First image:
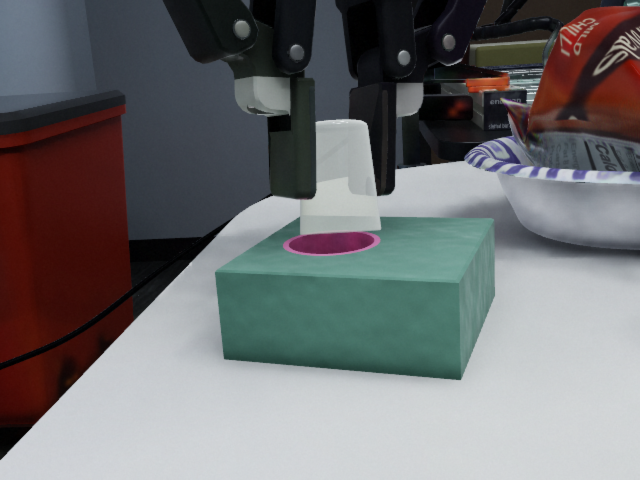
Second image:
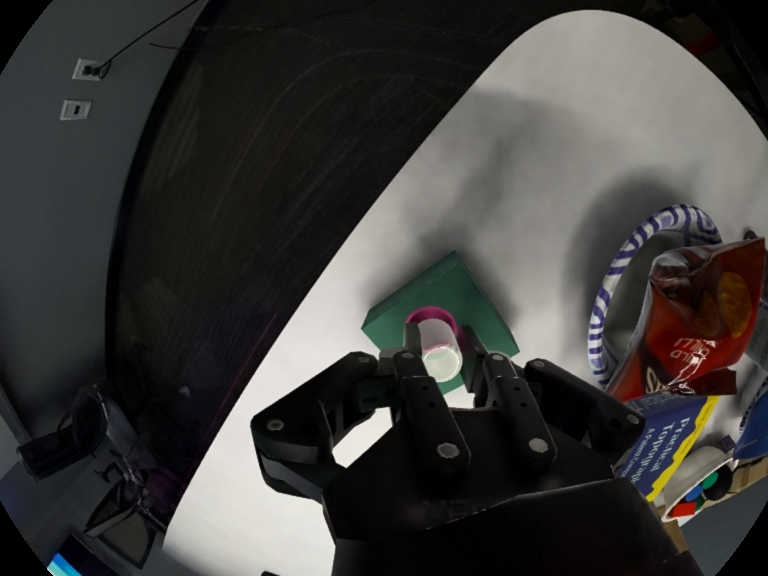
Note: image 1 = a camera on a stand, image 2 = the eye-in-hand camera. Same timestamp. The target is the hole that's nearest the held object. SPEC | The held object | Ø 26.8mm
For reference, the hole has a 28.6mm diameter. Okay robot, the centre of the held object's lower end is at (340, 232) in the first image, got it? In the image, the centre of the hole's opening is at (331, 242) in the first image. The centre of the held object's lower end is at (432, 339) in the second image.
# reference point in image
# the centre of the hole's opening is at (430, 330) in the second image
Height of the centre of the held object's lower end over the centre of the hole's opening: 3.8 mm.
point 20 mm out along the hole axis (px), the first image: (327, 183)
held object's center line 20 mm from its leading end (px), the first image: (337, 171)
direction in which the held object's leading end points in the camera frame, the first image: [0.06, 1.00, 0.02]
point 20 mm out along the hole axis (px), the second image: (430, 348)
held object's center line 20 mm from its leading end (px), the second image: (436, 352)
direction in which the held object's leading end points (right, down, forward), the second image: [0.02, -0.18, 0.98]
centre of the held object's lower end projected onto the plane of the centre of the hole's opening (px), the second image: (432, 336)
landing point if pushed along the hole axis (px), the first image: (341, 243)

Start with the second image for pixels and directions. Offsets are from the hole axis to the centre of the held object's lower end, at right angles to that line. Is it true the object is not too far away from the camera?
No

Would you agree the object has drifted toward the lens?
No

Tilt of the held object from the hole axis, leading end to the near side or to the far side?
far side

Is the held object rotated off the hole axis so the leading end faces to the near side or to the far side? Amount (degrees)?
10.8 degrees to the far side

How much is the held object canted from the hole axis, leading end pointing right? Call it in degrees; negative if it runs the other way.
-7.7

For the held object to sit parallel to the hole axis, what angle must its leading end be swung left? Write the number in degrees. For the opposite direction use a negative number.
-7.7

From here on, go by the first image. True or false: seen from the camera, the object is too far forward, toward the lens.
True

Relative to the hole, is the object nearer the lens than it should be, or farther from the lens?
Nearer

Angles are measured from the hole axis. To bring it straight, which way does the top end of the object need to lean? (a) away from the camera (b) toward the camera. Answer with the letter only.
b
